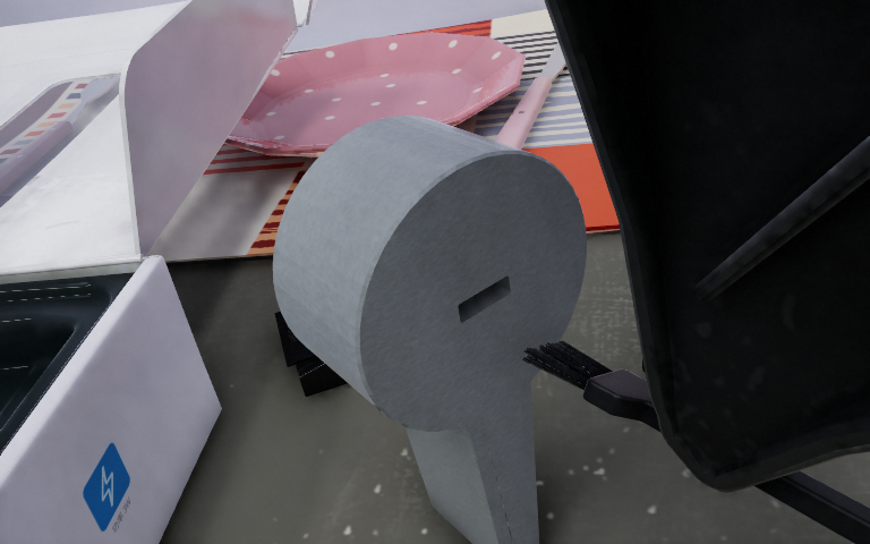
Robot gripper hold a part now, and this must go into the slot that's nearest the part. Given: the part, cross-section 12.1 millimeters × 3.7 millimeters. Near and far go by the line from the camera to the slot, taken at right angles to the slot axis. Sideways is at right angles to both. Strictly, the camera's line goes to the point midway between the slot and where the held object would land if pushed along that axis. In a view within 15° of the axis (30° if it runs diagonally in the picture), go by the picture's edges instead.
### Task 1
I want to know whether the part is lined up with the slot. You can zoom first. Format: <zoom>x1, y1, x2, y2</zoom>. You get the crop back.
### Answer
<zoom>400, 200, 730, 530</zoom>
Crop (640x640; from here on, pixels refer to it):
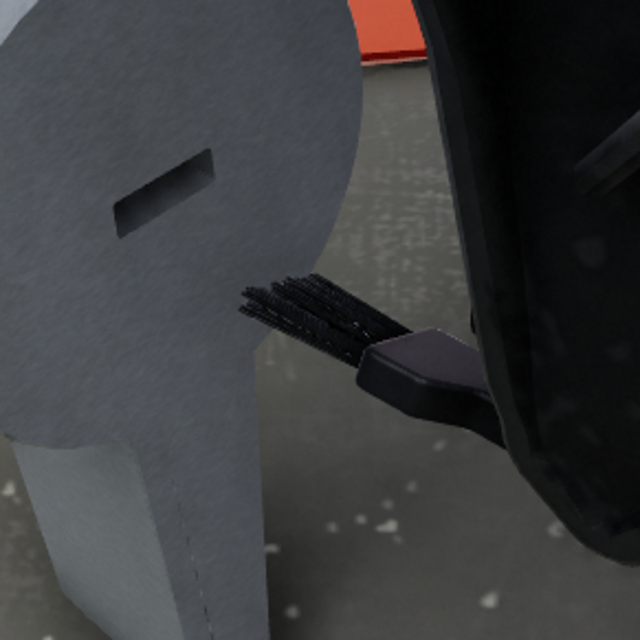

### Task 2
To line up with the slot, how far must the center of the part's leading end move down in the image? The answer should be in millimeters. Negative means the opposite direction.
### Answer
-2.6

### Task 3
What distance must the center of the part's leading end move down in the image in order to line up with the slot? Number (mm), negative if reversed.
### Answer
-2.6

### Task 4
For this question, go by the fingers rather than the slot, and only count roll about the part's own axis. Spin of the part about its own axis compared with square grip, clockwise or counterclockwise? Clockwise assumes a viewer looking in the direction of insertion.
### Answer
Clockwise

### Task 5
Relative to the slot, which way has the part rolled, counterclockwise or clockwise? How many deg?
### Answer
Clockwise, 27.8°

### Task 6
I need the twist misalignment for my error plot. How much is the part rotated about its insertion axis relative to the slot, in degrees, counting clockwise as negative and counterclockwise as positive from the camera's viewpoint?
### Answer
-27.8°

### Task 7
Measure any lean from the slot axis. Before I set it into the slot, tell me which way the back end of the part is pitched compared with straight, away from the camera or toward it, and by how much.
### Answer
Away from the camera by 7.8°

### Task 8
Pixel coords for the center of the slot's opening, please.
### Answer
[165, 192]

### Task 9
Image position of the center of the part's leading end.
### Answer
[273, 288]

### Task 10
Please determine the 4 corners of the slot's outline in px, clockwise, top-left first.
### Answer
[111, 204], [210, 145], [215, 181], [118, 241]

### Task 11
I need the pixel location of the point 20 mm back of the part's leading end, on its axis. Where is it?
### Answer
[464, 393]

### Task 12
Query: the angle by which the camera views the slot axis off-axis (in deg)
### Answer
48.8°

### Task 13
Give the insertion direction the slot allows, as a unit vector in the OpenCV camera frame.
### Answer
[-0.61, -0.35, 0.71]

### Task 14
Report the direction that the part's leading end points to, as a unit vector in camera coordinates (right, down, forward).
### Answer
[-0.70, -0.37, 0.61]

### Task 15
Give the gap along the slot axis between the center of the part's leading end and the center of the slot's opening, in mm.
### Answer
16.6 mm

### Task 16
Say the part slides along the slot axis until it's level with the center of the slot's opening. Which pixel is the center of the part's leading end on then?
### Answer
[154, 217]

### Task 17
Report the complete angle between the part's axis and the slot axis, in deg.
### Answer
8.0°
